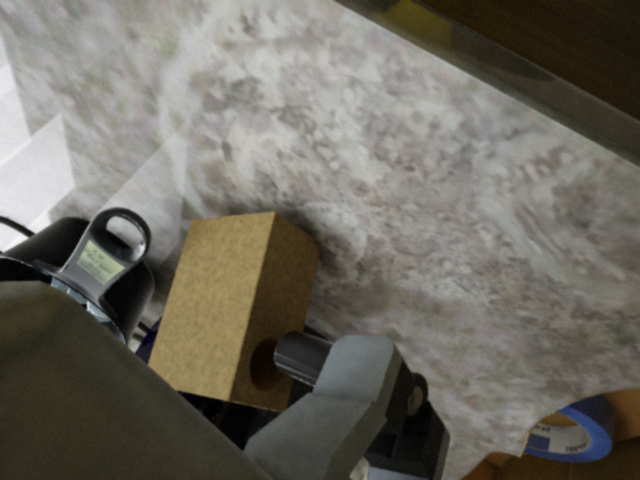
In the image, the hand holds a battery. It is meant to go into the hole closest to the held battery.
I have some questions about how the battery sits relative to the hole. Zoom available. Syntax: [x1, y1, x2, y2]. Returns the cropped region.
[210, 270, 360, 420]
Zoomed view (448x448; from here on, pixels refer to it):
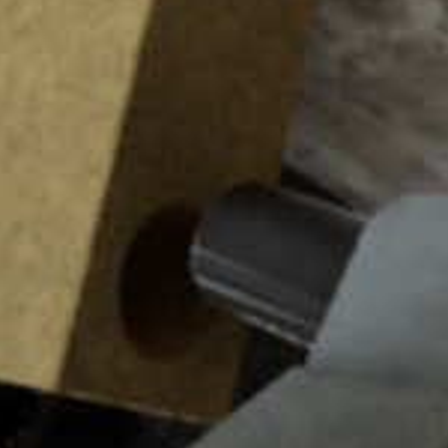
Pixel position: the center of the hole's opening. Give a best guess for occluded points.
[174, 282]
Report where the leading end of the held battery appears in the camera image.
[238, 242]
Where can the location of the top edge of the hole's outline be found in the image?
[185, 203]
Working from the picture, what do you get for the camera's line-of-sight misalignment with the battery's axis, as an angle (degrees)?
44°
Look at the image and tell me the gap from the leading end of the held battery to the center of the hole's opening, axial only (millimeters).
8.1 mm
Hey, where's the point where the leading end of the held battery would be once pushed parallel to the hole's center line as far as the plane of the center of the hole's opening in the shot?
[183, 235]
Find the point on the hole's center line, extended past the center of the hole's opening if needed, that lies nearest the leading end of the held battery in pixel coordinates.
[229, 290]
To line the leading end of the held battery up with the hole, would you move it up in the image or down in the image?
down
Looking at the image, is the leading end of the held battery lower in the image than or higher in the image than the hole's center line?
higher
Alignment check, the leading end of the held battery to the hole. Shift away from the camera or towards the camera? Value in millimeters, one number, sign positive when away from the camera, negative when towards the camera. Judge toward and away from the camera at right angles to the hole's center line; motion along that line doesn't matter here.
-0.5
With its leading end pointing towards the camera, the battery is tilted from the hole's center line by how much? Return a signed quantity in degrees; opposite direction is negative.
-7
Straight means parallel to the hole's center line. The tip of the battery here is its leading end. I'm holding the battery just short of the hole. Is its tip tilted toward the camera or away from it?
Away from the camera.
